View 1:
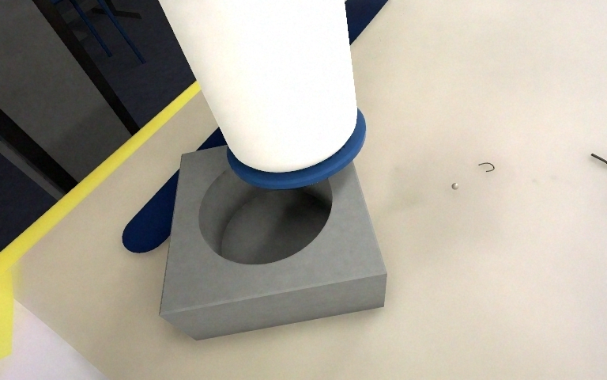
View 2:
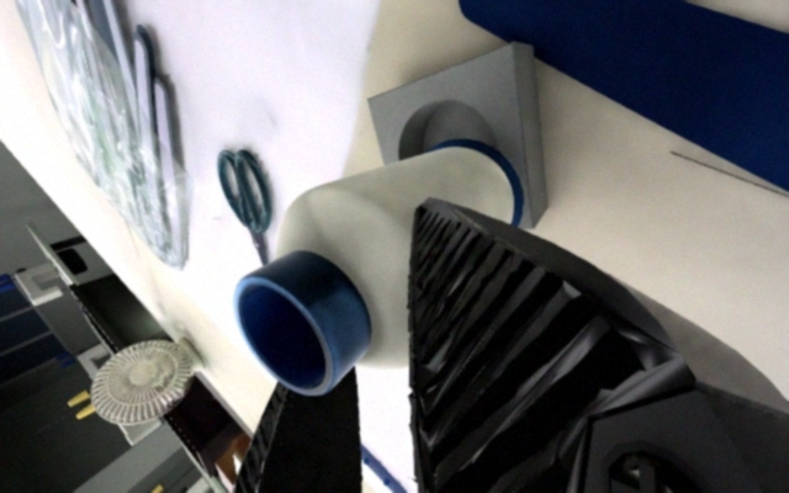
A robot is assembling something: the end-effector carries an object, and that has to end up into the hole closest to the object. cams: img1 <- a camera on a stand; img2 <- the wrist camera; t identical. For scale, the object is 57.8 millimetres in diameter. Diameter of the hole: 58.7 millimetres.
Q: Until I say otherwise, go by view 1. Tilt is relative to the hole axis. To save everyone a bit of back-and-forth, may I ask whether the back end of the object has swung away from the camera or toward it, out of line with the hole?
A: Away
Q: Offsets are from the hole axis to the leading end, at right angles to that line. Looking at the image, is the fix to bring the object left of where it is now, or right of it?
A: The fix is to bring it left.
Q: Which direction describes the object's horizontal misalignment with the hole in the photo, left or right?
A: Right
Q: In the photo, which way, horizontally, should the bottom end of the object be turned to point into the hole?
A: Left
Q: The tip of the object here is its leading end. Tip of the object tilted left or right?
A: Right
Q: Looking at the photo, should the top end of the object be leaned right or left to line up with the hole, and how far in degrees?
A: Right, 1.7°
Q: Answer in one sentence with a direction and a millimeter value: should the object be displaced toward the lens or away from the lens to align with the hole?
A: It should be displaced 12 mm toward the lens.
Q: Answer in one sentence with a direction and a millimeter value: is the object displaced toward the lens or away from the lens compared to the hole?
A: It is displaced 12 mm away from the lens.
